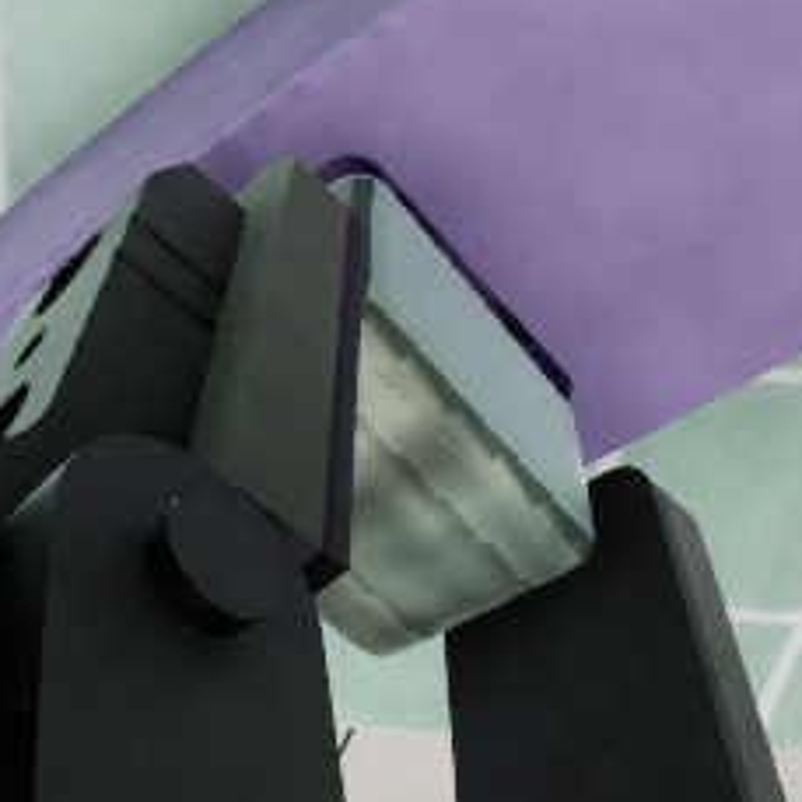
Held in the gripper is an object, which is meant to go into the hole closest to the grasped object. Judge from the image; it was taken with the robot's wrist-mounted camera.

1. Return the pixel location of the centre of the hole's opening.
[370, 342]

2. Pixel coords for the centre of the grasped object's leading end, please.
[371, 354]

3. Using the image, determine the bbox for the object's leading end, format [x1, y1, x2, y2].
[153, 153, 577, 516]

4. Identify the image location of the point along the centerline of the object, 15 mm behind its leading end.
[368, 475]

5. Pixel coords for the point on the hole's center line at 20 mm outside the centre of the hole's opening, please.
[351, 509]

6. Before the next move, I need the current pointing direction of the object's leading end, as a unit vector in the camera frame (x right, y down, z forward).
[-0.06, -0.57, 0.82]

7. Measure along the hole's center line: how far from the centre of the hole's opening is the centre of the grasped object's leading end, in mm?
4 mm

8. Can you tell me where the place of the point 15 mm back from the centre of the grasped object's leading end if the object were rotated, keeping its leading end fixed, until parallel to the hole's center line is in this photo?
[357, 482]

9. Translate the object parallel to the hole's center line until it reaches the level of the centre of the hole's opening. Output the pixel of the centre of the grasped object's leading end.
[374, 325]

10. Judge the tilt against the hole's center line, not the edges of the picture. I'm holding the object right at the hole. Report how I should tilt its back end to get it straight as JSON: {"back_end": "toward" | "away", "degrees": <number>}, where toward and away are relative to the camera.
{"back_end": "away", "degrees": 3}

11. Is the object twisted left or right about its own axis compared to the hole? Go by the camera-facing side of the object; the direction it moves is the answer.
Right

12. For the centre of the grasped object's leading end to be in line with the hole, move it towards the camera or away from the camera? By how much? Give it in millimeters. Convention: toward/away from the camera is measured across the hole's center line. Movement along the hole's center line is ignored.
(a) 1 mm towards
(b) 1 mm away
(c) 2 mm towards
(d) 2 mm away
d

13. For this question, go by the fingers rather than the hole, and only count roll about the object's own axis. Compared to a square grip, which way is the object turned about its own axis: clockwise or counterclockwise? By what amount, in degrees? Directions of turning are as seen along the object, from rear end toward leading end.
Clockwise, 8 deg
